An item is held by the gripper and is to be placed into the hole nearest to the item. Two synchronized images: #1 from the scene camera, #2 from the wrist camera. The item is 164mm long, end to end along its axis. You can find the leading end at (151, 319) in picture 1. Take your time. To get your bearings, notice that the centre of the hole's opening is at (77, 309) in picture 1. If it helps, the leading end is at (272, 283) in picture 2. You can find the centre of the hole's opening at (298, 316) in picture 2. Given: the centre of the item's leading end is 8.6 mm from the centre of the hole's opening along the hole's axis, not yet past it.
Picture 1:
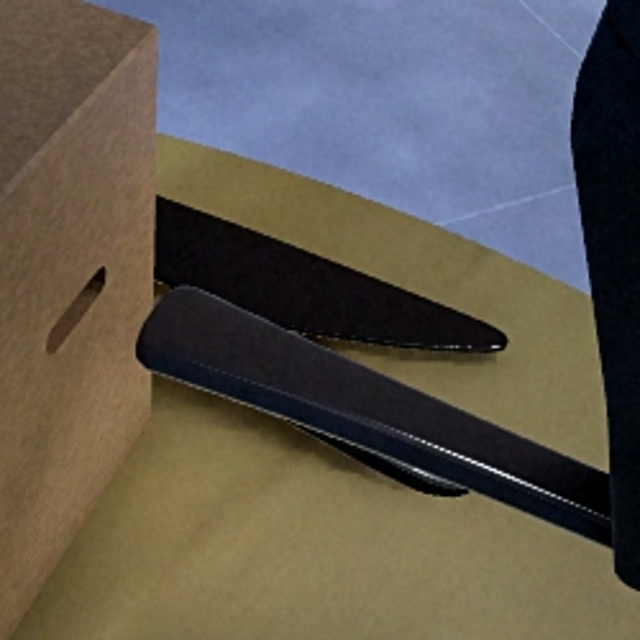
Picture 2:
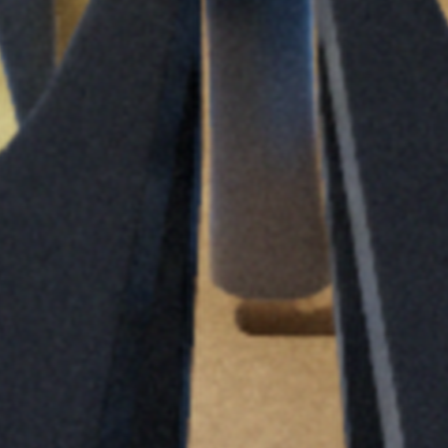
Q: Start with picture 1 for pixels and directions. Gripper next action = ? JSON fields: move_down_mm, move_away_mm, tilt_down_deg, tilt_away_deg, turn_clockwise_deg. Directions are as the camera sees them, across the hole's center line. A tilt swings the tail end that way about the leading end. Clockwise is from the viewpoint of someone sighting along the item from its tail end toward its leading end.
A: {"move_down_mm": 2.1, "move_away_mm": -2.0, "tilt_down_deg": -2, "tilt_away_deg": -3, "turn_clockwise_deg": 0}
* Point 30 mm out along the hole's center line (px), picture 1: (304, 395)
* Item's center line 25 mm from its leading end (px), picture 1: (338, 398)
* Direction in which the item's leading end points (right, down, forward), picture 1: [-0.92, -0.38, 0.11]
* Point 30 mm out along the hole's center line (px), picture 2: (297, 199)
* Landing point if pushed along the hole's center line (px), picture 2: (273, 314)
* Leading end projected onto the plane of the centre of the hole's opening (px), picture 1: (88, 295)
